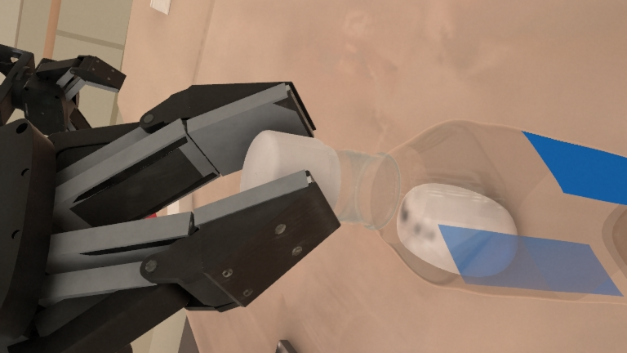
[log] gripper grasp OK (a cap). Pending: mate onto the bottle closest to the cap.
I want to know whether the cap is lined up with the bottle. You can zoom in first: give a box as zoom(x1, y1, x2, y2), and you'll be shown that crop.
zoom(230, 110, 390, 270)
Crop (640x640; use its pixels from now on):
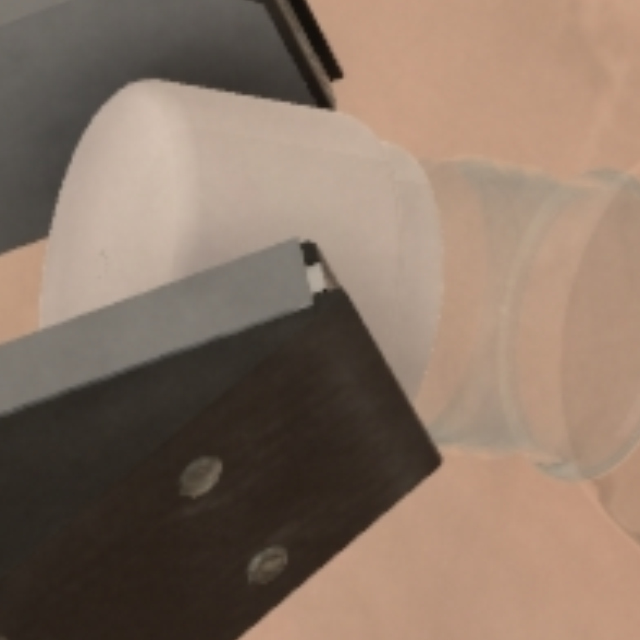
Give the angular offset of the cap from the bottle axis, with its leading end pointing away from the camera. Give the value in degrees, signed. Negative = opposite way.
0
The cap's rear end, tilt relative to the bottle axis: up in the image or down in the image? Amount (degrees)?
0°
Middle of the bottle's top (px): [434, 299]
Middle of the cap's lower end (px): [361, 306]
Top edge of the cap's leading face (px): [387, 142]
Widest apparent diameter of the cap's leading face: 333 px
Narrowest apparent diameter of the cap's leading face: 151 px
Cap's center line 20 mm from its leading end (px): [152, 272]
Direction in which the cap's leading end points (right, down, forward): [0.88, 0.15, 0.44]
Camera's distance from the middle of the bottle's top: 20.8 cm
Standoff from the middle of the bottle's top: 7.6 mm
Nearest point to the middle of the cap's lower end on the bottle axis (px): [359, 287]
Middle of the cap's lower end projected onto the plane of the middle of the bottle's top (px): [436, 318]
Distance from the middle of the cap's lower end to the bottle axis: 1.9 mm
